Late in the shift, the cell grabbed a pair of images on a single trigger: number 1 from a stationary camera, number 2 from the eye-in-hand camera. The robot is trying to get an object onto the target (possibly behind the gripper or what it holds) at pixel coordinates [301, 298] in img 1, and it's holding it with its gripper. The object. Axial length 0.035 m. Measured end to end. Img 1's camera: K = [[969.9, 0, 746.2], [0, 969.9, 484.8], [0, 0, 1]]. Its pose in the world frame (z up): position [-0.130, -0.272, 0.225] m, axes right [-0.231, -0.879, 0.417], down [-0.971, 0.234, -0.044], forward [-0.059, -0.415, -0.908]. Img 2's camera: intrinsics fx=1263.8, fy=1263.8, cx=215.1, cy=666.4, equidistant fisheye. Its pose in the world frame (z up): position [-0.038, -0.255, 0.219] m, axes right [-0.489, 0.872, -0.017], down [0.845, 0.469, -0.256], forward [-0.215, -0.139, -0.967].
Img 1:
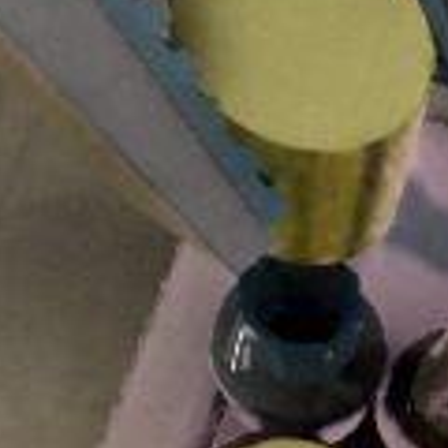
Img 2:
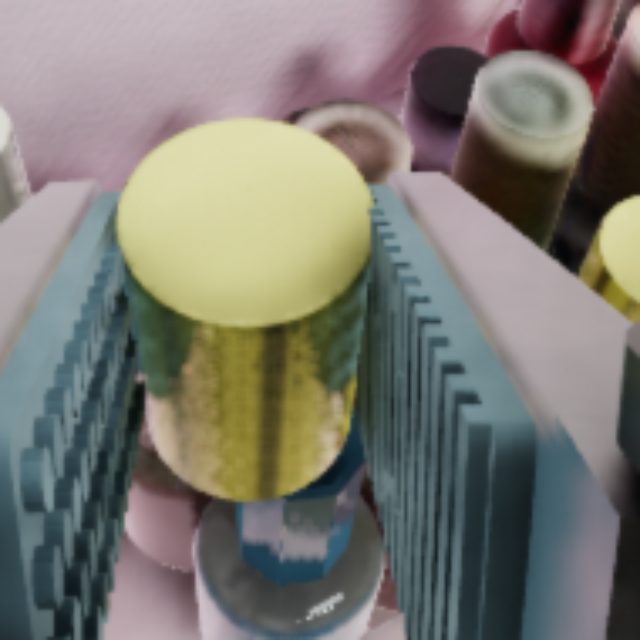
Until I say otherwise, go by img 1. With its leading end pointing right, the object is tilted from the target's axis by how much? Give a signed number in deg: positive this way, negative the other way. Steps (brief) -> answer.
Leading end at (305, 177)
30 mm back along its center line: (307, 59)
If it were straight, that would be at (307, 65)
The difference has a component of 0.7 px right
At about 12.52 px/mm, that's 0.7 / 12.52 = 0.1 mm
Its top leans asin(0.1 / 30) = 0° that way
Answer: 0

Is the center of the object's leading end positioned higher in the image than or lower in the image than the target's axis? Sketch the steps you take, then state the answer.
Leading end at (305, 177), target at (301, 298)
Gap along the axis ≈ 22.2 mm
Pushed straight on, it lands at (304, 230)
Its miss has a component of 67.5 px toward the top of the picture
Scale that way ≈ 7.17 px/mm
Offset = 67.5 / 7.17 = 9.4 mm
Answer: higher
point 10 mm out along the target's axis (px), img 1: (301, 280)
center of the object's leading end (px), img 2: (248, 408)
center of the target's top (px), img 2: (302, 441)
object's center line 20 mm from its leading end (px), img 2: (247, 311)
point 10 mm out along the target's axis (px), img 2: (306, 404)
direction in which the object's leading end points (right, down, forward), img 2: [0.03, 0.25, 0.97]
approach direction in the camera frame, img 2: [0.02, 0.26, 0.97]
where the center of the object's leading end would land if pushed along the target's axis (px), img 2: (247, 491)
